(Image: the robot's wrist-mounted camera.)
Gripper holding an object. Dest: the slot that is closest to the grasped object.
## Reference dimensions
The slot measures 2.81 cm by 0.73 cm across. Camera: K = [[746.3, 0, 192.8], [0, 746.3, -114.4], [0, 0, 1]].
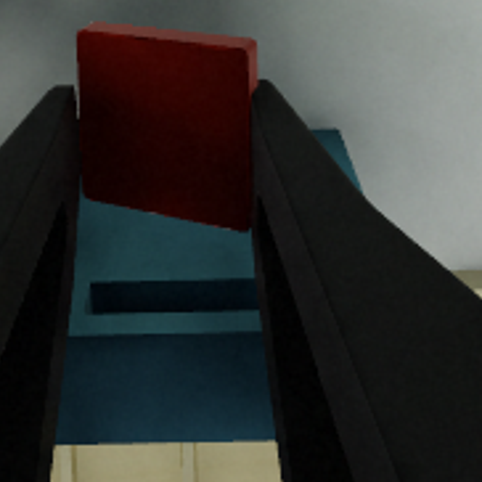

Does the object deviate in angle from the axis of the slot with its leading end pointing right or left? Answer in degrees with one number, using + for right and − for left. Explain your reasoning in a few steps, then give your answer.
Leading end at (168, 208)
20 mm back along its center line: (164, 71)
If it were straight, that would be at (162, 73)
The difference has a component of 1.8 px right
At about 7.38 px/mm, that's 1.8 / 7.38 = 0.2 mm
Its tail end leans asin(0.2 / 20) = 1° that way, so its leading end points left
=> -1
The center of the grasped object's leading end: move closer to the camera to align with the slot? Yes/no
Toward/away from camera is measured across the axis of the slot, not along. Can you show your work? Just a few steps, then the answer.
Leading end at (168, 208), slot at (174, 295)
Gap along the axis ≈ 22.2 mm
Pushed straight in, it lands at (173, 350)
Its miss has a component of 53.8 px closer to the camera
Scale that way ≈ 4.84 px/mm
Offset = 53.8 / 4.84 = 11.1 mm
=> no
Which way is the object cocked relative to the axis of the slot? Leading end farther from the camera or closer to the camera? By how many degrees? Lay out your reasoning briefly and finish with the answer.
Leading end at (168, 208)
20 mm back along its center line: (164, 71)
If it were straight, that would be at (162, 73)
The difference has a component of 2.0 px farther from the camera
At about 2.98 px/mm, that's 2.0 / 2.98 = 0.7 mm
Its tail end leans asin(0.7 / 20) = 2° that way, so its leading end points closer to the camera
=> closer, 2°
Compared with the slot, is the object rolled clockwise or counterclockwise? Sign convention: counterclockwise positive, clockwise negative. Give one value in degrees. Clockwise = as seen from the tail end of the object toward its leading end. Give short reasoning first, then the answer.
Across its leading end, its midline runs from (89, 192) to (254, 226)
Matched to the slot, that would run from (78, 210) to (258, 207)
So it's rolled about 21° clockwise
=> -21
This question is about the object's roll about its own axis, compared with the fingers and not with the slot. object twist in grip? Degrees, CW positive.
+23°
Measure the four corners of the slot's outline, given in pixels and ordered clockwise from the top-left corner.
(89, 282), (261, 278), (265, 310), (83, 314)
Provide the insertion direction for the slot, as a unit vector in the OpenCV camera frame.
[0.03, 0.99, 0.16]
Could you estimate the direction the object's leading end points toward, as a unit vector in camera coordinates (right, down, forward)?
[0.02, 0.99, 0.13]
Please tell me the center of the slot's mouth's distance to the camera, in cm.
13.5 cm
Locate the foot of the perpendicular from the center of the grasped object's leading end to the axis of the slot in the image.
(169, 166)
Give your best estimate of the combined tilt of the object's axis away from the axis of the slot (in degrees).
2°
